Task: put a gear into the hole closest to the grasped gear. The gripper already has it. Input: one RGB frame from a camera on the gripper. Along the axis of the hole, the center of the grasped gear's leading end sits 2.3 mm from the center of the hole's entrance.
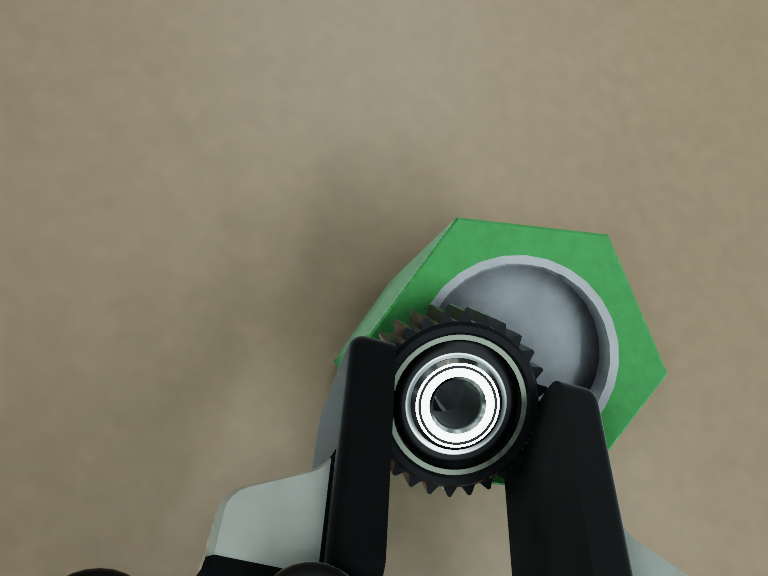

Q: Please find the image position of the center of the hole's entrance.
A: (516, 356)
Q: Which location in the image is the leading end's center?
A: (441, 388)
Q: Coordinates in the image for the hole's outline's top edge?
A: (517, 263)
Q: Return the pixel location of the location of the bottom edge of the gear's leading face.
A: (440, 472)
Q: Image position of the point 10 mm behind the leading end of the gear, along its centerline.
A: (454, 402)
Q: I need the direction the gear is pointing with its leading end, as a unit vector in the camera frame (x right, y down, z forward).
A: [-0.14, -0.09, 0.99]
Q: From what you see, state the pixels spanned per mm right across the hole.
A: 6.0
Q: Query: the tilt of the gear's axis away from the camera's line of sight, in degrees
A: 17°
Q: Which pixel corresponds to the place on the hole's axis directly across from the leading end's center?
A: (518, 358)
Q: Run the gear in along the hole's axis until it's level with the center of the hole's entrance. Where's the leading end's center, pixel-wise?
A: (440, 386)
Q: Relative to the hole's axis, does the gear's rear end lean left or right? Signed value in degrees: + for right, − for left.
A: +10
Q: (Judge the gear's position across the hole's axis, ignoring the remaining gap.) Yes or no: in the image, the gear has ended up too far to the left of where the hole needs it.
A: Yes
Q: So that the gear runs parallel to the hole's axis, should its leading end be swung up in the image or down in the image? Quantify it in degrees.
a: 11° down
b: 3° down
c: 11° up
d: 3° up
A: b
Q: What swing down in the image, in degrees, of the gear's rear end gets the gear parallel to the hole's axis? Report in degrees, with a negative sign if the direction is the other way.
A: -3
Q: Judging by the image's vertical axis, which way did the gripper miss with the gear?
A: Down
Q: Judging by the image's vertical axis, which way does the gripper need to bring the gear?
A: Up
